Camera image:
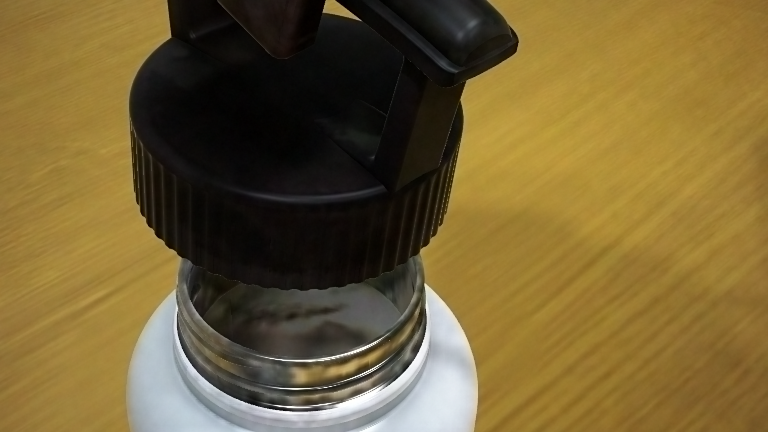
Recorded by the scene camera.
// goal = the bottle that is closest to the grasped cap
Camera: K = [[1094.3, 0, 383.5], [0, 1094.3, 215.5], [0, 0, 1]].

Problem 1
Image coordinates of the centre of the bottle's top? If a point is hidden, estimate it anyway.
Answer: (302, 268)
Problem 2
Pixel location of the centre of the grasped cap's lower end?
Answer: (293, 181)
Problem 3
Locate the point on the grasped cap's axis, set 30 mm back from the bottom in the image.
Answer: (301, 66)
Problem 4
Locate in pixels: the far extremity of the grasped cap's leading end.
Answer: (294, 90)
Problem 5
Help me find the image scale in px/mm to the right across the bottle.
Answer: 4.2
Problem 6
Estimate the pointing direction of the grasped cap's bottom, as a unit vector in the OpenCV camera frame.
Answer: [-0.10, 0.75, 0.66]
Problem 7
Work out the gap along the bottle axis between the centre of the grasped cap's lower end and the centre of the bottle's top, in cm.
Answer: 2.86 cm
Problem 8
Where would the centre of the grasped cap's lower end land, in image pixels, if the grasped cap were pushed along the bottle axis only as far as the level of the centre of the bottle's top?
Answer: (293, 275)
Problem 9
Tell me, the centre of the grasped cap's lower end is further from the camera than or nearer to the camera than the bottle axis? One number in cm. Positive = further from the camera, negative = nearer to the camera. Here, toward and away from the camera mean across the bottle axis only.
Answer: -0.23
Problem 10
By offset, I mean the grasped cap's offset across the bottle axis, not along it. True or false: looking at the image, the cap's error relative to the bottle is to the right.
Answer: False
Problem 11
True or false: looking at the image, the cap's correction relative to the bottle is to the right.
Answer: True
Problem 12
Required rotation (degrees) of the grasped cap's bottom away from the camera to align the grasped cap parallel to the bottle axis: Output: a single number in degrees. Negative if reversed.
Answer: 0
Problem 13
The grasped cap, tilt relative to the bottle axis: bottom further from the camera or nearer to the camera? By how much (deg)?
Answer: 0 degrees
